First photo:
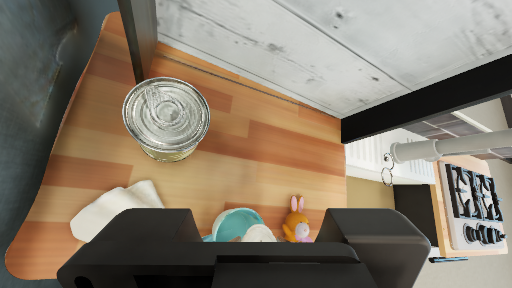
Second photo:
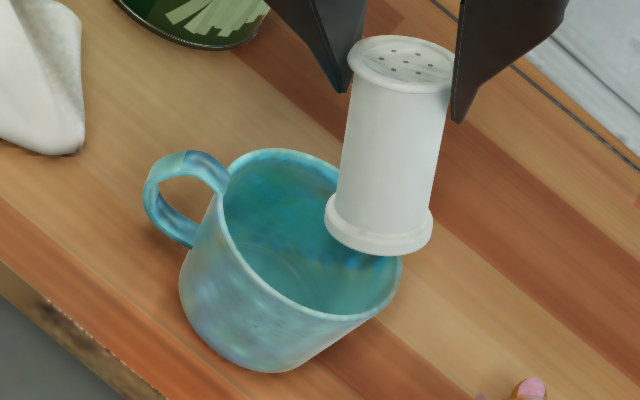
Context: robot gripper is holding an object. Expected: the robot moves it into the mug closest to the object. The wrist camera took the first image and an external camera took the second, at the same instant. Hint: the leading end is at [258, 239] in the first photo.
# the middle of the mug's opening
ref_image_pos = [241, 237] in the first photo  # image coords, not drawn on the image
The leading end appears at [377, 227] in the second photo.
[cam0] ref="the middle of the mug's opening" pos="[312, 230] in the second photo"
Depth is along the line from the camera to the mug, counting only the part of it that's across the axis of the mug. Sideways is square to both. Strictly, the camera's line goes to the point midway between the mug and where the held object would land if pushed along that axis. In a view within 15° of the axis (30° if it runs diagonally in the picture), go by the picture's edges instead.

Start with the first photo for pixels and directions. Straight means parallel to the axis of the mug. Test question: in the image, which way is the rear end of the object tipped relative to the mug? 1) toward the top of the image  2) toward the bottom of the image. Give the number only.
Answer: 1
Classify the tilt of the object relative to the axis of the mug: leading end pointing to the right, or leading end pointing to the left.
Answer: Right
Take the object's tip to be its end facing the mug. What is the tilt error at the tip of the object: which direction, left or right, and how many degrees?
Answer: Right, 25.5°
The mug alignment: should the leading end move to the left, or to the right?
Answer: Left
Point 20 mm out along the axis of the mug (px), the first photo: [249, 242]
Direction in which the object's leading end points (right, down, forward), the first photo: [0.02, 0.34, 0.94]
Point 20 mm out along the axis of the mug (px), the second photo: [348, 187]
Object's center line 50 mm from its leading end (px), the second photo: [405, 63]
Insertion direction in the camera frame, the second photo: [-0.49, 0.59, 0.65]
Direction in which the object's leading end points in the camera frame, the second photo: [-0.12, 0.84, 0.52]
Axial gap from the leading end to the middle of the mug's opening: 14.8 mm
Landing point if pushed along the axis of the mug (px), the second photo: [350, 257]
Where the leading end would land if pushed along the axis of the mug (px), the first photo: [253, 236]
